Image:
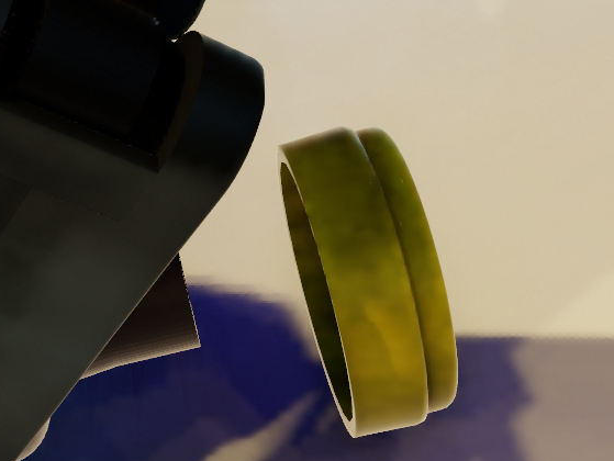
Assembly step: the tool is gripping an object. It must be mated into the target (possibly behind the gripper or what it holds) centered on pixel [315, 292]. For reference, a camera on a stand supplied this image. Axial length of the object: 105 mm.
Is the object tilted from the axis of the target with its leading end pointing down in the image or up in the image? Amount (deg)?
Down, 1°
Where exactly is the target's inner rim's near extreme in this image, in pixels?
[329, 293]
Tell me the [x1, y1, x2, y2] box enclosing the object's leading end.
[147, 122, 200, 346]
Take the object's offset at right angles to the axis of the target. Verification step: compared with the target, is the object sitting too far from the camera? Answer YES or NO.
YES
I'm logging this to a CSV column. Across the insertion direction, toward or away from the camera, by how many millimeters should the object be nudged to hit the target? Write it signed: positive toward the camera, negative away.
9
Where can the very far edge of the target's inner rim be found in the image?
[303, 291]
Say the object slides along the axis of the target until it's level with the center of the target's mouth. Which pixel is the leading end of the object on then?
[286, 207]
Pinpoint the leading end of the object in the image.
[174, 235]
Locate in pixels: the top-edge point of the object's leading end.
[147, 123]
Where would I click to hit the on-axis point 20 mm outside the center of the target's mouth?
[163, 331]
